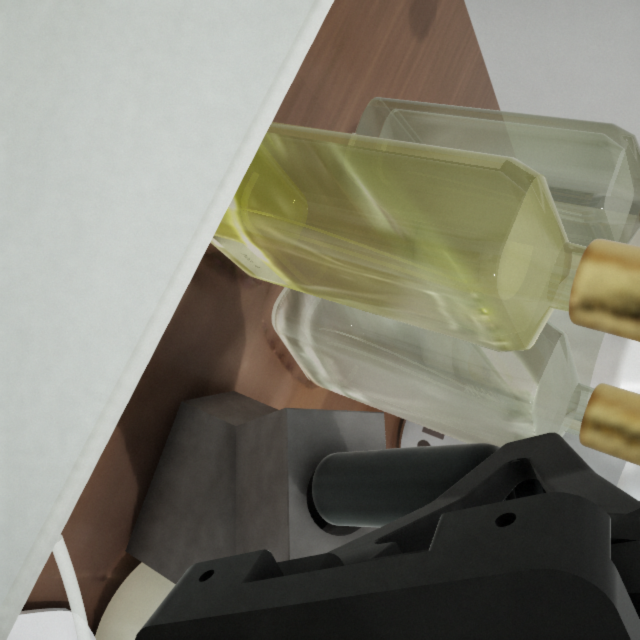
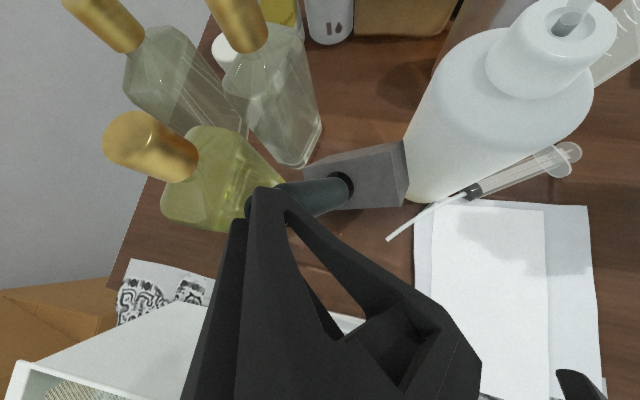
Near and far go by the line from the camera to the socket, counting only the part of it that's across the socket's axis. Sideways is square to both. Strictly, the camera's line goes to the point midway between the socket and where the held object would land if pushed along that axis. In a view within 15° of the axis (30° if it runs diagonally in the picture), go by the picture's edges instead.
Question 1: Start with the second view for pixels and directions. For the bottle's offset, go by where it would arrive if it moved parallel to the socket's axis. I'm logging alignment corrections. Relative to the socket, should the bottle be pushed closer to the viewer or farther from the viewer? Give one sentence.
It should be pushed closer to the viewer.
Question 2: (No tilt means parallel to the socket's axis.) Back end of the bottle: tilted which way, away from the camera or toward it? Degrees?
Toward the camera, 9.2°
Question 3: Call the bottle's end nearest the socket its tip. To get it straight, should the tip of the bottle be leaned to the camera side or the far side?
Lean it 9.2° to the camera side.
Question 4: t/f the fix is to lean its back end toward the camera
false
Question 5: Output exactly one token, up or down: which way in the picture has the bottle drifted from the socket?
down
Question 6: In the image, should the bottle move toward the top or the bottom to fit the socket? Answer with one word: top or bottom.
top
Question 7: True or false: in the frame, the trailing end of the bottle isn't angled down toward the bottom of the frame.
True
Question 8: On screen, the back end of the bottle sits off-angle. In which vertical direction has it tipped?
Up
